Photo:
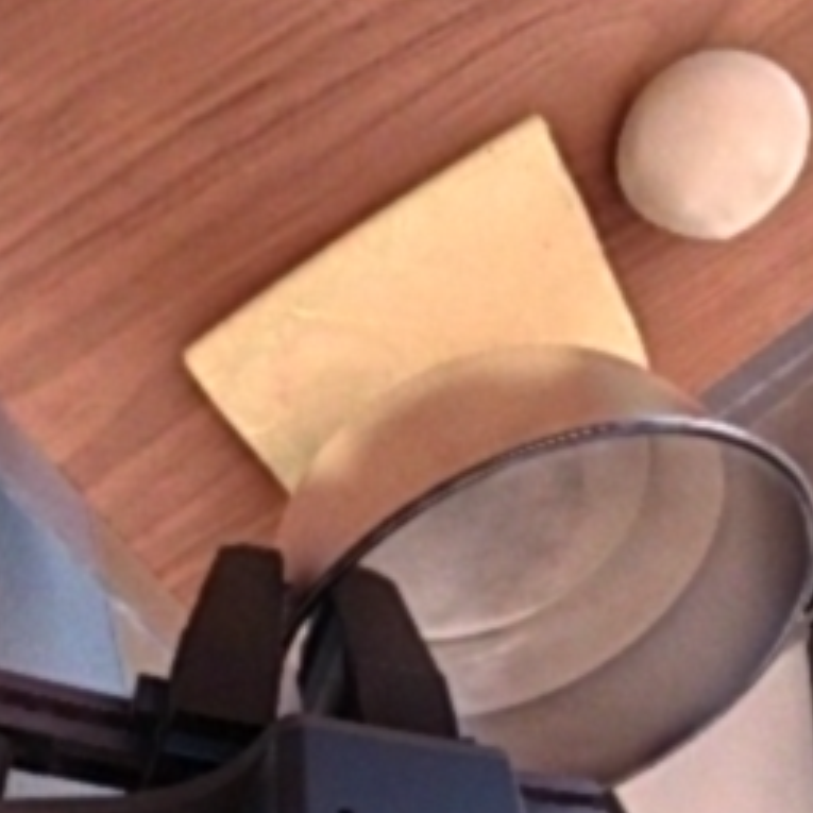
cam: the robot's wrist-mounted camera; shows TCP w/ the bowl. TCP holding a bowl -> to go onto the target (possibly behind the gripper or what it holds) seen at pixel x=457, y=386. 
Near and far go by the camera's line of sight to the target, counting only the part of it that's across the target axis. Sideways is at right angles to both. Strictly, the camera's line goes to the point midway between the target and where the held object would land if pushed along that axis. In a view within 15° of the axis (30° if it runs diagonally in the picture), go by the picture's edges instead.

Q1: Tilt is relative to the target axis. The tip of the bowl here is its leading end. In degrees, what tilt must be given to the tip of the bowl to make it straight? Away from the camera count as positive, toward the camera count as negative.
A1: +3°
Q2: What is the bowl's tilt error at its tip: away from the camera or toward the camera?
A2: The tip is off by 3° toward the camera.
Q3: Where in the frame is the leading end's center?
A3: (482, 510)
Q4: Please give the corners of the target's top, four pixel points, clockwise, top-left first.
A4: (178, 364), (546, 115), (668, 409), (377, 616)
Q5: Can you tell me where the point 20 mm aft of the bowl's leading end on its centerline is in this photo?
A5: (512, 570)
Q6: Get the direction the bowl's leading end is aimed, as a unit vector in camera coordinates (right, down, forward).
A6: [-0.21, -0.64, 0.74]
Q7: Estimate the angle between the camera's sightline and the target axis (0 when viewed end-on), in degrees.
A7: 36
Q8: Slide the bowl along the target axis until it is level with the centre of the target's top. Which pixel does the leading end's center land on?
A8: (410, 426)
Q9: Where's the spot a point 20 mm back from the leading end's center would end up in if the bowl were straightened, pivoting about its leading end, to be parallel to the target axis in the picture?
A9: (523, 558)
